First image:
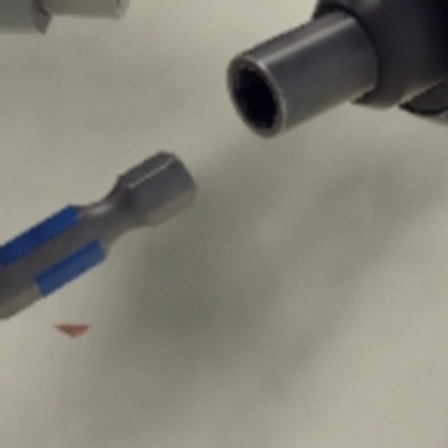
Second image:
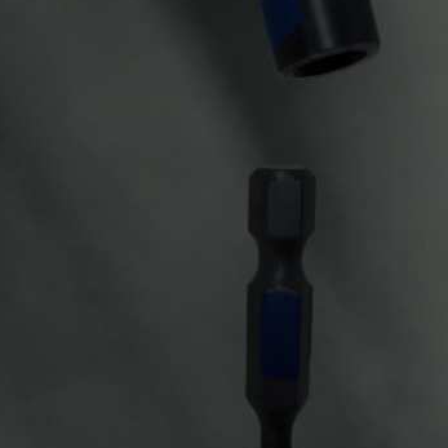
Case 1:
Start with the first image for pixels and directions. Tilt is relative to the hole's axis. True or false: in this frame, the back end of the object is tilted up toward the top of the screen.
False

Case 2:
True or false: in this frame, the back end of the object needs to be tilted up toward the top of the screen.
True

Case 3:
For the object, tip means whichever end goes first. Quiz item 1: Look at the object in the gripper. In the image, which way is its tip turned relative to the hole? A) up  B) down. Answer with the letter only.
A

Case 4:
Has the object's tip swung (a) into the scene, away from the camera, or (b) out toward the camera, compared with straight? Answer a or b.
b

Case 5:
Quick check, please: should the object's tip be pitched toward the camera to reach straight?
No

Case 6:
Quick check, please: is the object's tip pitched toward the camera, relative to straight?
Yes

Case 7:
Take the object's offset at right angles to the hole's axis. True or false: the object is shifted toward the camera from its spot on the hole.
False

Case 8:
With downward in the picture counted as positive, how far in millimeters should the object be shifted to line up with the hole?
-4 mm

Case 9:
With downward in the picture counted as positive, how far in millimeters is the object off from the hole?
+4 mm
